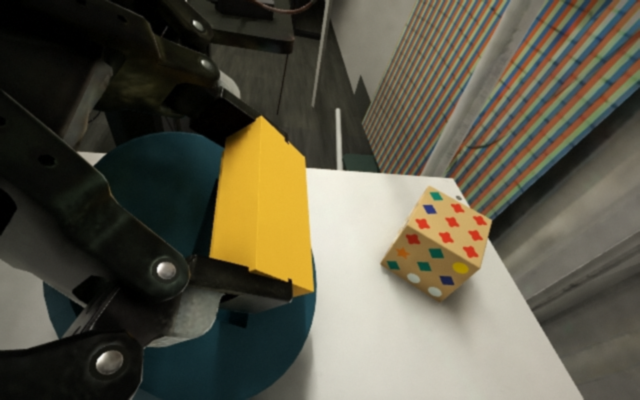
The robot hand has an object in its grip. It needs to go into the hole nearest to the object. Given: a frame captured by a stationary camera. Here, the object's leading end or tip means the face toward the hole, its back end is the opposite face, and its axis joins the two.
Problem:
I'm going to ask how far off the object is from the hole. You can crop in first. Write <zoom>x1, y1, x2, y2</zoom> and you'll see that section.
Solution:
<zoom>30, 40, 390, 400</zoom>
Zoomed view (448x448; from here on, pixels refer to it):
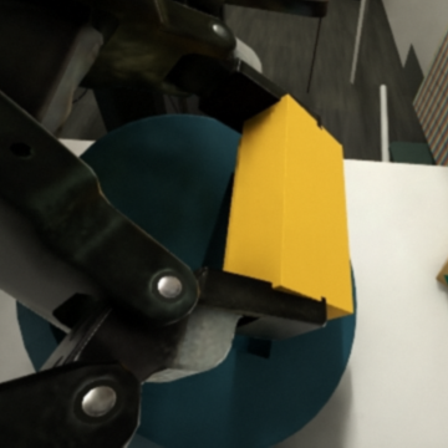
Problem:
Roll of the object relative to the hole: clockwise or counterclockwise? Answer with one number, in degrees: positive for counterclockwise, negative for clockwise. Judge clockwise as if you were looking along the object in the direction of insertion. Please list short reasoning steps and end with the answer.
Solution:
Across its leading end, its midline runs from (254, 310) to (265, 153)
Matched to the hole, that would run from (242, 305) to (274, 160)
So it's rolled about 9° counterclockwise
So: 9
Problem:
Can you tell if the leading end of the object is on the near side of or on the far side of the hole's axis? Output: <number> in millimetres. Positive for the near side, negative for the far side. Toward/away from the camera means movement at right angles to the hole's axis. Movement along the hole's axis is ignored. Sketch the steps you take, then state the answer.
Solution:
Leading end at (260, 222), hole at (248, 258)
Gap along the axis ≈ 20.4 mm
Pushed straight in, it lands at (225, 244)
Its miss has a component of 12.7 px to the near side
Scale that way ≈ 2.21 px/mm
Offset = 12.7 / 2.21 = 5.7 mm
So: 5.7
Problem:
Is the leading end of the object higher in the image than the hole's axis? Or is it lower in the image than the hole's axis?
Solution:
Higher
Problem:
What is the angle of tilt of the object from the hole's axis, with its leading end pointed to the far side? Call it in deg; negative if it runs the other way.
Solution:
-7
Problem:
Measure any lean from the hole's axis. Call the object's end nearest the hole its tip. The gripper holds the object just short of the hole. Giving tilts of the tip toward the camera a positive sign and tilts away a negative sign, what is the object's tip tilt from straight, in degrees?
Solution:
+7°
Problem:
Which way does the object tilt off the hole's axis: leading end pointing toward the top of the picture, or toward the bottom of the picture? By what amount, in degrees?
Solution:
Up, 7°
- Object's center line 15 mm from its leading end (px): (296, 207)
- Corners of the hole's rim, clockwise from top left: (231, 171), (293, 210), (268, 359), (180, 331)
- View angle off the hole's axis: 41°
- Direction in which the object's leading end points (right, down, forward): [-0.86, 0.33, 0.40]
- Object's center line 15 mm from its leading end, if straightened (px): (290, 204)
